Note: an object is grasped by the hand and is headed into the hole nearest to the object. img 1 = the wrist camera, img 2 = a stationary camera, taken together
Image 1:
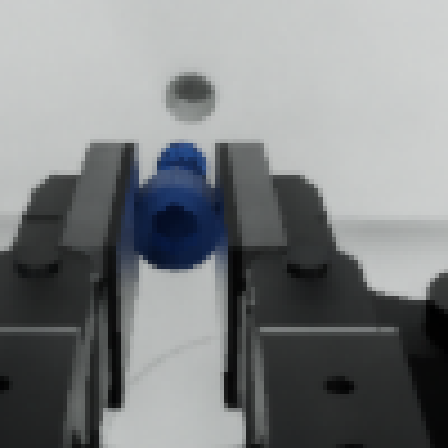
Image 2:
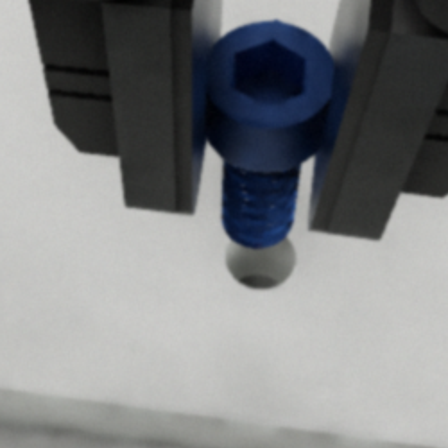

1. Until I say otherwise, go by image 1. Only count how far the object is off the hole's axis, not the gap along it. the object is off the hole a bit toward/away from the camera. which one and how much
away, 5.7 mm

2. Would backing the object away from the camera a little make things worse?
Yes
